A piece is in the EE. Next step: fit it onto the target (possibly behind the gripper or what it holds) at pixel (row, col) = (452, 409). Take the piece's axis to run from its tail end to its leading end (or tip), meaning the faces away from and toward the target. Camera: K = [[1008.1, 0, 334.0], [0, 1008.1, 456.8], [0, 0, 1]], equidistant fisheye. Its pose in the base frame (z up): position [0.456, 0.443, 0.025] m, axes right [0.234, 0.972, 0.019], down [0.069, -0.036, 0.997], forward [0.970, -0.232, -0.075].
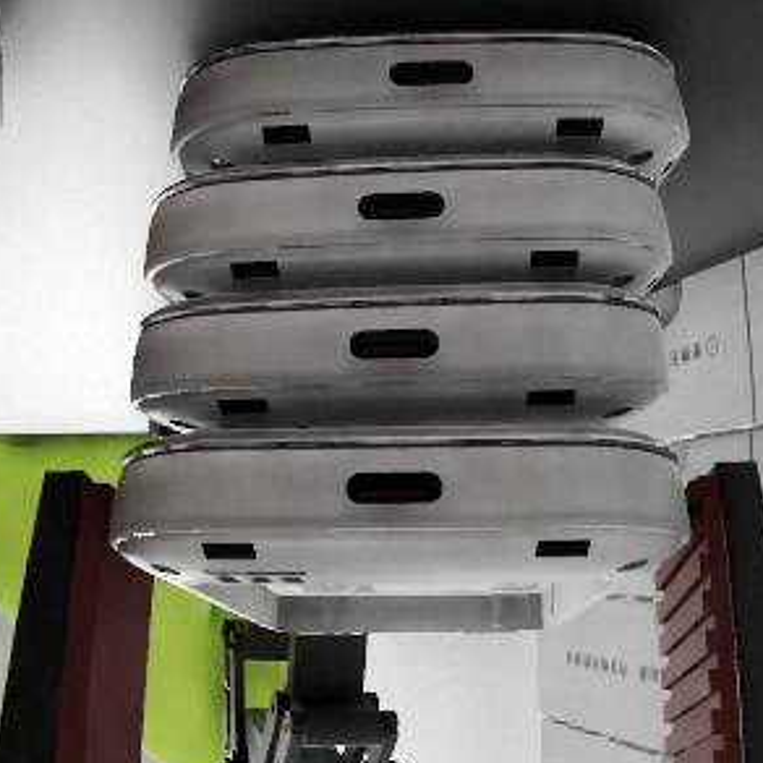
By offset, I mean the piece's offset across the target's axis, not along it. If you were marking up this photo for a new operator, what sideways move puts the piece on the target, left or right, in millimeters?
Right, 0.8 mm

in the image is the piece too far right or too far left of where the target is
too far left

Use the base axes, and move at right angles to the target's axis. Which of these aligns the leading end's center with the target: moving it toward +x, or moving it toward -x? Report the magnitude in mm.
Can't tell exactly from this view: somewhere between 4.0 mm +x and 14.0 mm +x. I'd look again from closer, or from another side.

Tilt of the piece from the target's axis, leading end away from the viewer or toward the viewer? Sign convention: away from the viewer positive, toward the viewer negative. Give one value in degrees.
10

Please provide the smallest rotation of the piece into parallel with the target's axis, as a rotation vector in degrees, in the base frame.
[1, 10, 0]

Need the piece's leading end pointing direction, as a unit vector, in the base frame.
[0.17, -0.01, -0.99]

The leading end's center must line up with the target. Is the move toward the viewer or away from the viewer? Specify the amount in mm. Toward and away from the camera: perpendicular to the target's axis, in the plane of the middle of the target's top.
Unclear from this view: probably between 12.0 mm toward and 9.0 mm away. A closer look or another angle would help.

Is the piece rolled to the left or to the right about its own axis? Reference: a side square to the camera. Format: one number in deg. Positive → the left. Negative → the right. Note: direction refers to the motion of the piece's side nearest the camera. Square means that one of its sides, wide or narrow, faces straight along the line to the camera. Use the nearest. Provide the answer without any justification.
1

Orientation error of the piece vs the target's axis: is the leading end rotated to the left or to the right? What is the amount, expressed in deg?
right, 1°

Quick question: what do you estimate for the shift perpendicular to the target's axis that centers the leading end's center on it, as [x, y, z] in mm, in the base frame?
[6.1, -0.2, 0.0]
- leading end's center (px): x=405, y=514
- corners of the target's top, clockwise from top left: x=134, y=422, x=667, y=407, x=550, y=468, x=277, y=475
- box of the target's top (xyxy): [134, 407, 667, 475]
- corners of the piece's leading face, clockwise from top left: x=101, y=420, x=691, y=411, x=557, y=560, x=263, y=563
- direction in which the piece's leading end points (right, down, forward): [0.01, -0.97, 0.24]
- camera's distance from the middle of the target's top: 15.6 cm
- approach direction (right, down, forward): [-0.02, -1.00, 0.08]
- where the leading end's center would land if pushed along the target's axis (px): x=403, y=449
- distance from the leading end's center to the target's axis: 6.1 mm
